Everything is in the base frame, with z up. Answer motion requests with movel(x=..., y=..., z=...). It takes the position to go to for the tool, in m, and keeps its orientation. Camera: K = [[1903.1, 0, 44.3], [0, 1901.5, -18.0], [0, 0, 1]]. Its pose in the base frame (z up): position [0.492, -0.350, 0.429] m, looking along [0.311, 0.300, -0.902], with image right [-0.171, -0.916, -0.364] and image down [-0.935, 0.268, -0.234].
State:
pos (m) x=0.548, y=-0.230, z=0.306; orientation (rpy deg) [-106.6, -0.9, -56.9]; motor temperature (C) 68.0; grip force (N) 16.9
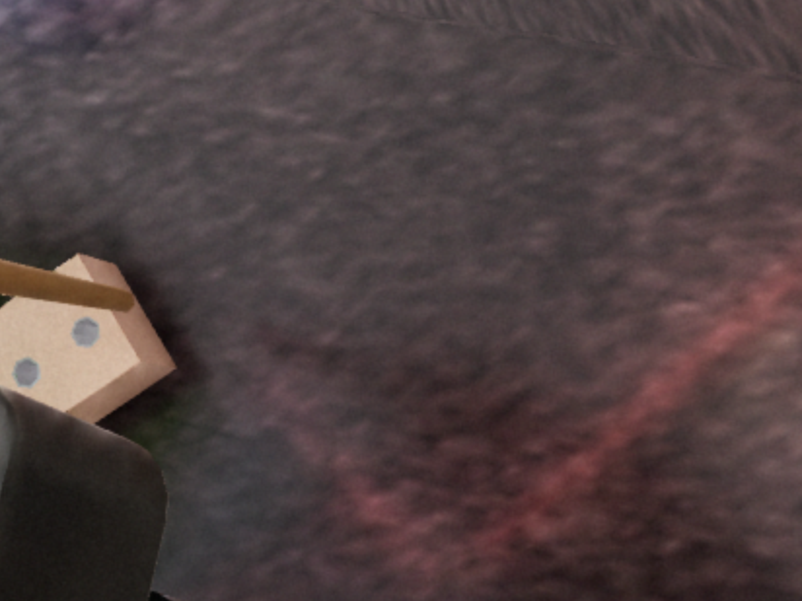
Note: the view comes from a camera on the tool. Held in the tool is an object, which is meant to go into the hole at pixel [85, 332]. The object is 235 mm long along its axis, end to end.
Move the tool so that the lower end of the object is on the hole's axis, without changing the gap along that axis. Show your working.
Now at x=0.548, y=-0.230, z=0.306
Move by x=-0.001, y=0.017, z=0.000
x: 0.548 - 0.001 = 0.547
y: -0.230 + 0.017 = -0.213
z: 0.306 + 0.000 = 0.306
Answer: movel(x=0.547, y=-0.213, z=0.306)
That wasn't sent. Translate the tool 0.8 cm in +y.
movel(x=0.548, y=-0.222, z=0.306)
